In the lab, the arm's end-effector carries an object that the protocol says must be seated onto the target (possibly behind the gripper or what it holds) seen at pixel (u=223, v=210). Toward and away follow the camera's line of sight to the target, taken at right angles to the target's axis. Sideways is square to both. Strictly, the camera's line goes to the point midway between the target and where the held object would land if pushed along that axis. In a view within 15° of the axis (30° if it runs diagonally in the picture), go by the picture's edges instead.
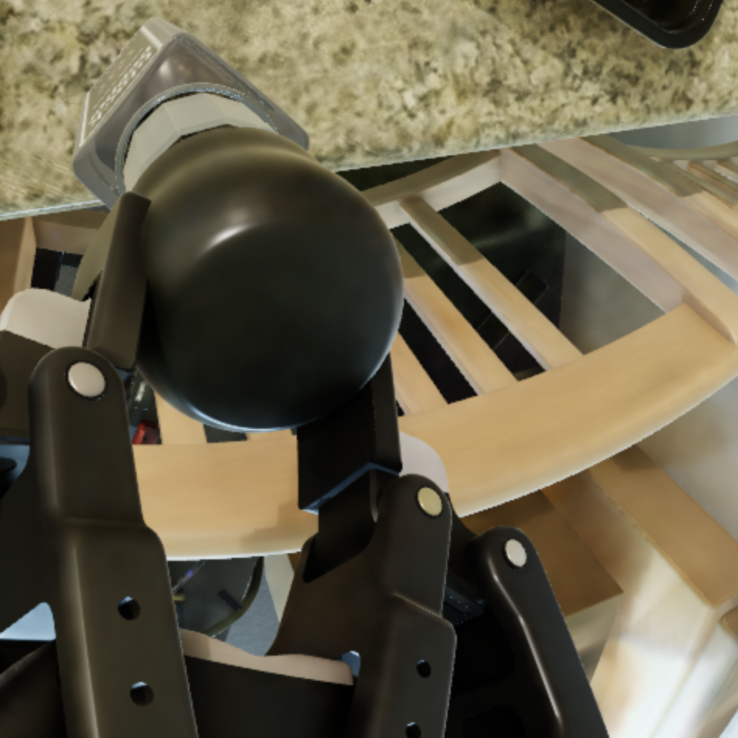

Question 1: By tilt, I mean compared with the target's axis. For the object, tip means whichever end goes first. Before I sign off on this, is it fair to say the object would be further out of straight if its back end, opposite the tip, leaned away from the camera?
Yes
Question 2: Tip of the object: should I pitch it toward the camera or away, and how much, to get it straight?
Away, 3°
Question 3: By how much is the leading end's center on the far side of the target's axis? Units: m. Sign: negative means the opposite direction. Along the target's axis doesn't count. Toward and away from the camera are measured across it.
0.0028
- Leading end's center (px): (232, 236)
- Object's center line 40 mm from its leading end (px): (279, 332)
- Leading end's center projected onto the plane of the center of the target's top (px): (225, 223)
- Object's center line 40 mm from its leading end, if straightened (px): (276, 321)
